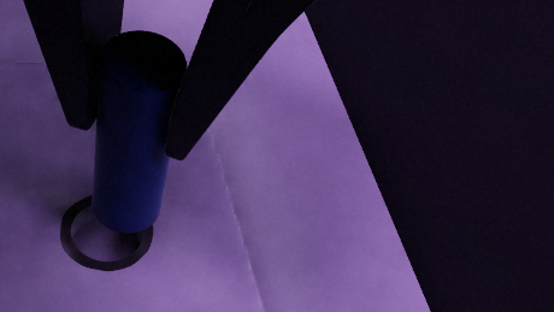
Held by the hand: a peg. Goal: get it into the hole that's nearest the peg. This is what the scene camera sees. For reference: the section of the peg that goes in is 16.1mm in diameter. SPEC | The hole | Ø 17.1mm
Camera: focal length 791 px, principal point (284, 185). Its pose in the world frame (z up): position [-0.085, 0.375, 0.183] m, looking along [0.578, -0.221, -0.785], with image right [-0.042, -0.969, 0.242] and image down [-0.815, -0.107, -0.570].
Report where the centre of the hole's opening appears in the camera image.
(107, 230)

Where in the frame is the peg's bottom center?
(126, 205)

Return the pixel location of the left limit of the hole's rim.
(70, 226)

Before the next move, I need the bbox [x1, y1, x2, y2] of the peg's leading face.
[91, 178, 160, 234]

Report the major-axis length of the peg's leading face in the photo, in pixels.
69 px

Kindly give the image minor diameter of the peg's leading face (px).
56 px

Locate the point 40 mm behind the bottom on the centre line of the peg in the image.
(139, 92)

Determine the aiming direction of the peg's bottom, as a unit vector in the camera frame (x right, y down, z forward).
[-0.22, 0.58, 0.79]

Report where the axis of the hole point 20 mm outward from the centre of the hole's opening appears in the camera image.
(113, 183)

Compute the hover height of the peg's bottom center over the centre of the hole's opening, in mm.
8 mm

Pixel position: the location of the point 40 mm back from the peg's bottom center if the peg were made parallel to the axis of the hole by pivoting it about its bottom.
(144, 94)

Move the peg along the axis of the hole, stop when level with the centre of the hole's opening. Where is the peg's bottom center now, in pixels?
(124, 222)

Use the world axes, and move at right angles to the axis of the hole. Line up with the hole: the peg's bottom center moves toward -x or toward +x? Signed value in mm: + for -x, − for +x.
3

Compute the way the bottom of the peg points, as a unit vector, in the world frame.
[-0.01, -0.02, -1.00]

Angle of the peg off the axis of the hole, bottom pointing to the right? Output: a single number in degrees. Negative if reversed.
1

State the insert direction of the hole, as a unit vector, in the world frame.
[0.00, 0.00, -1.00]

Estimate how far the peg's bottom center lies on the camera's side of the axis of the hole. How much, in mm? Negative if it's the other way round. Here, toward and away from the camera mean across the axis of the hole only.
-3

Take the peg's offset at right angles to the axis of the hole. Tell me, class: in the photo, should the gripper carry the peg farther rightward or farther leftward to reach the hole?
It should carry it farther leftward.

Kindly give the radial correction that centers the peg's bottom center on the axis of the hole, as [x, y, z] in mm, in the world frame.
[-2.7, 3.7, 0.0]

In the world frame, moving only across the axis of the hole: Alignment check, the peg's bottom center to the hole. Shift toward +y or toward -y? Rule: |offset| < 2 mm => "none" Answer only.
+y
